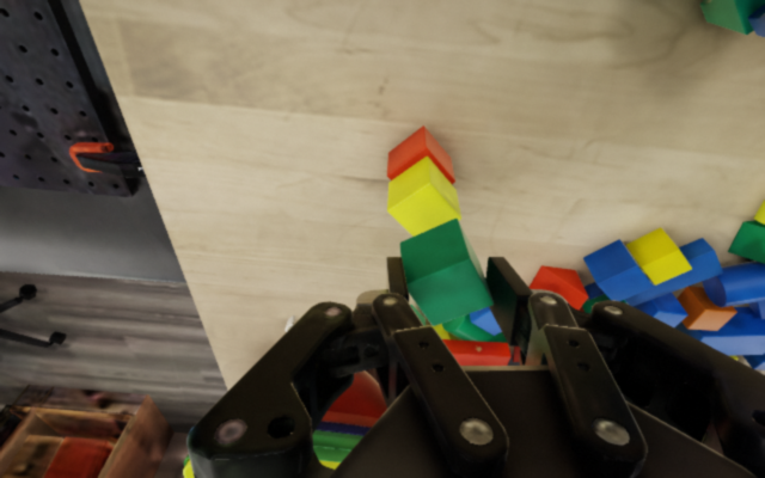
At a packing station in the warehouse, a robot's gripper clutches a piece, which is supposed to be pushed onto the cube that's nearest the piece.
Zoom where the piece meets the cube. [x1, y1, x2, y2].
[360, 120, 570, 330]
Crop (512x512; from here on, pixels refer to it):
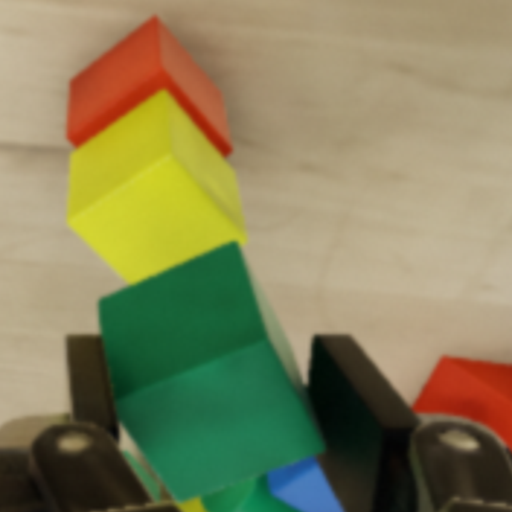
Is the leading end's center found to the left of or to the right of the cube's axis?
right
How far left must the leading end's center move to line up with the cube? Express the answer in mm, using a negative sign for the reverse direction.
6
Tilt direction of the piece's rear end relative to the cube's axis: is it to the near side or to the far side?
near side
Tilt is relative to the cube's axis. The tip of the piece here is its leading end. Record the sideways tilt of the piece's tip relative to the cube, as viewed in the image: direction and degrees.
Left, 4°
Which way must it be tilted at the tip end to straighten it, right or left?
right
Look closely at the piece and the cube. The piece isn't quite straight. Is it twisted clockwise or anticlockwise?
clockwise
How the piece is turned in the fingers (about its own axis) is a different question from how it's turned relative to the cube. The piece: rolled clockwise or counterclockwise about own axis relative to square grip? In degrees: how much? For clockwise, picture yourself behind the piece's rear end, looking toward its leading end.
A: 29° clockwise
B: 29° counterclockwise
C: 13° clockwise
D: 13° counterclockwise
B
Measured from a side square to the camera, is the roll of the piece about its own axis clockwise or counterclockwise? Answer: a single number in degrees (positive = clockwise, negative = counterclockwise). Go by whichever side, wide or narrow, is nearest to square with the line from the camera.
-13
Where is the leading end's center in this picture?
[195, 321]
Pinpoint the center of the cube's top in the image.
[157, 233]
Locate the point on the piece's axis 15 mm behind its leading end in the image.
[207, 373]
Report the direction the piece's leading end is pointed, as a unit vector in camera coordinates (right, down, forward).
[-0.02, -0.60, 0.80]
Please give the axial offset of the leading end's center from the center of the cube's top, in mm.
30
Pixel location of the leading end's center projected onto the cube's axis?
[163, 323]
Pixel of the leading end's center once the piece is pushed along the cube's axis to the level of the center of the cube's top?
[185, 231]
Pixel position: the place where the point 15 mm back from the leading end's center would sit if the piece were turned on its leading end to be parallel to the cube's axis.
[201, 376]
